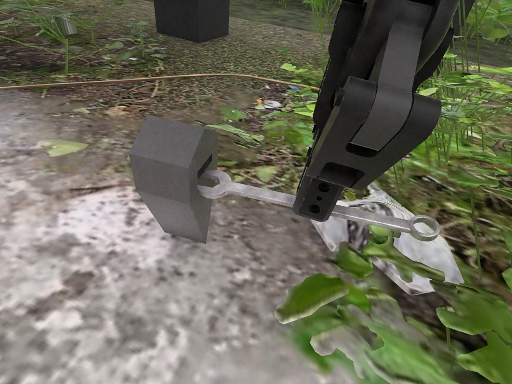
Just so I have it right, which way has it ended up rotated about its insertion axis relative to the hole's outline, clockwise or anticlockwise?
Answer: Anticlockwise
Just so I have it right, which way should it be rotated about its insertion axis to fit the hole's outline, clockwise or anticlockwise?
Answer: Clockwise
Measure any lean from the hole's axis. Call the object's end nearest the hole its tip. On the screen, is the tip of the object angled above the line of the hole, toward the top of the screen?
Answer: No
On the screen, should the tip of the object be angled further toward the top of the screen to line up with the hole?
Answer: Yes
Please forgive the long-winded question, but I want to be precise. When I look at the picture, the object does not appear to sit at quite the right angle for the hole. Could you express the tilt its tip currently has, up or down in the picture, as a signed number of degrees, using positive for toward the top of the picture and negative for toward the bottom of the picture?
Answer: -2°
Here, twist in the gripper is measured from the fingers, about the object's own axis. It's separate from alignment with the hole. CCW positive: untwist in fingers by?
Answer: -8°
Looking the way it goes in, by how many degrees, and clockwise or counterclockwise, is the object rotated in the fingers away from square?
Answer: It's rotated 8° counterclockwise away from square.
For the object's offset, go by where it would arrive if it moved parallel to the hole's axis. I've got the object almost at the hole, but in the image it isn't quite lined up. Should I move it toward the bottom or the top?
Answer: top
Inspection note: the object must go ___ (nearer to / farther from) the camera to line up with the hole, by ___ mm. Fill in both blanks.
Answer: Farther from, 9.6 mm
